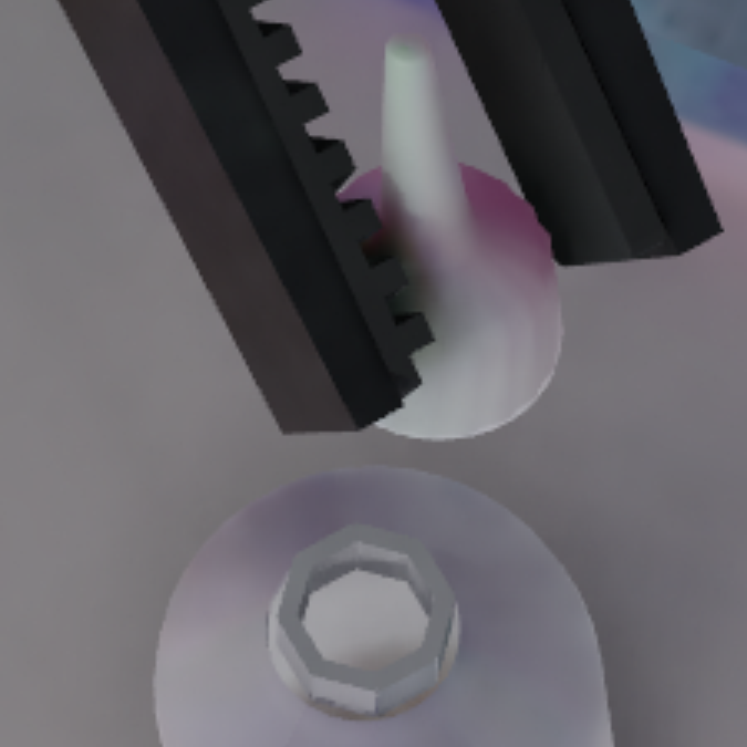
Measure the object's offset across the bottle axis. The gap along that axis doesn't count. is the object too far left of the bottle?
no
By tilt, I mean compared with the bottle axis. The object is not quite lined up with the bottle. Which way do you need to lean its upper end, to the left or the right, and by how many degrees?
To the right, 4°
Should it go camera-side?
Yes.
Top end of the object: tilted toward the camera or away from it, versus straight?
Away
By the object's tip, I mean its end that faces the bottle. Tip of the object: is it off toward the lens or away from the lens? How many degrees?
Toward the lens, 11°
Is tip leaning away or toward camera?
toward
